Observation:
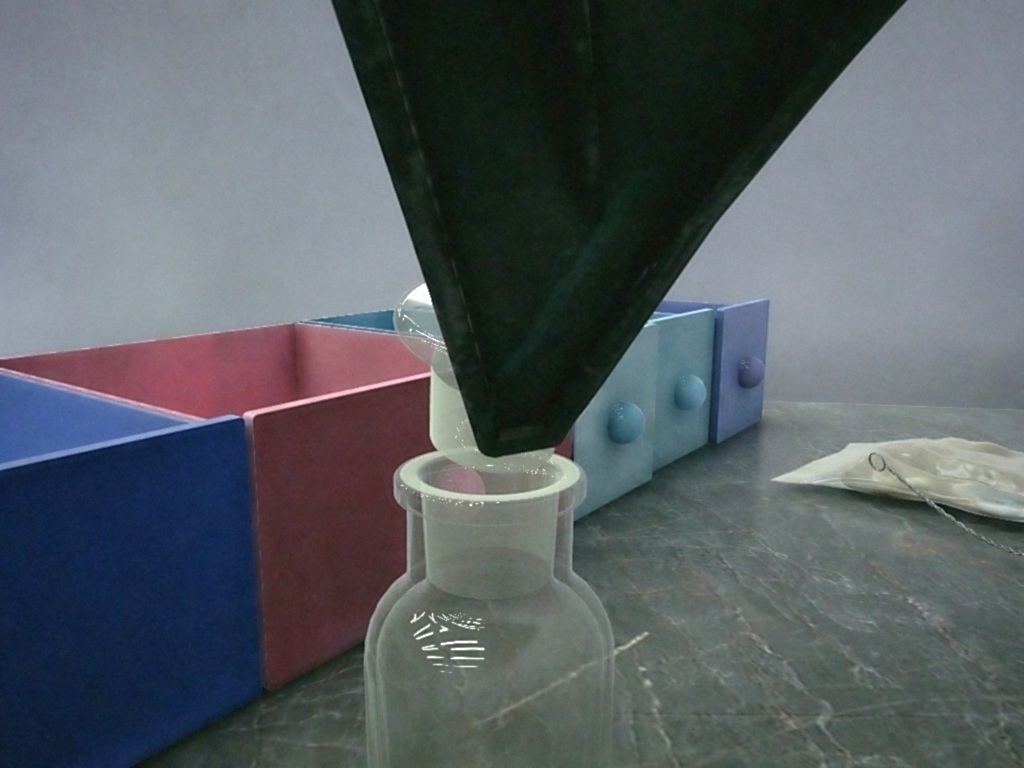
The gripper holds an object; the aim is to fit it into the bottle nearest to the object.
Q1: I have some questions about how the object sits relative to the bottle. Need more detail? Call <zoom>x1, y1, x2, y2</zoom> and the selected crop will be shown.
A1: <zoom>380, 330, 660, 610</zoom>
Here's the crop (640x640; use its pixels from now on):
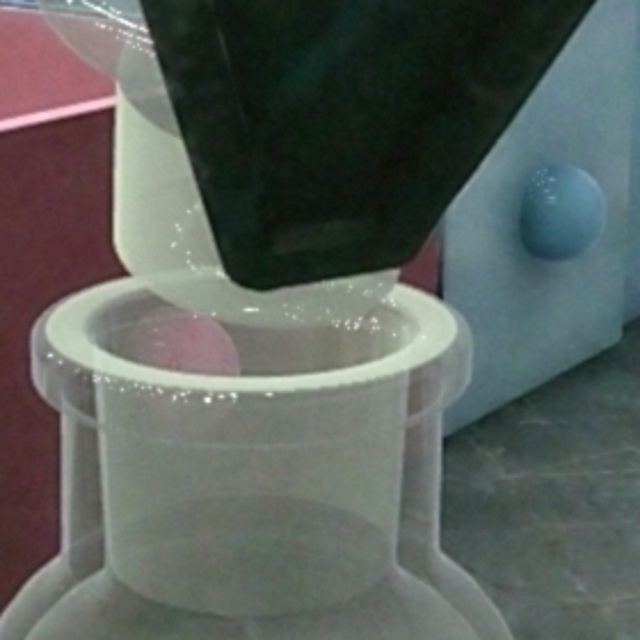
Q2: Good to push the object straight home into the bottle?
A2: No. Tilt the object's upper end 7° left and 17° to the far side, pivoting on its lower end. Move the object 0.0020 m to the near side. Then push it straight in.
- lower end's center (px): (257, 245)
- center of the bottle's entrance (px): (252, 322)
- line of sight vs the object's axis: 58°
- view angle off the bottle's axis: 72°
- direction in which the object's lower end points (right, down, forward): [-0.14, 0.87, 0.47]
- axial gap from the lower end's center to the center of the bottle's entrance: 0.0056 m
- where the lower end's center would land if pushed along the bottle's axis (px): (257, 315)
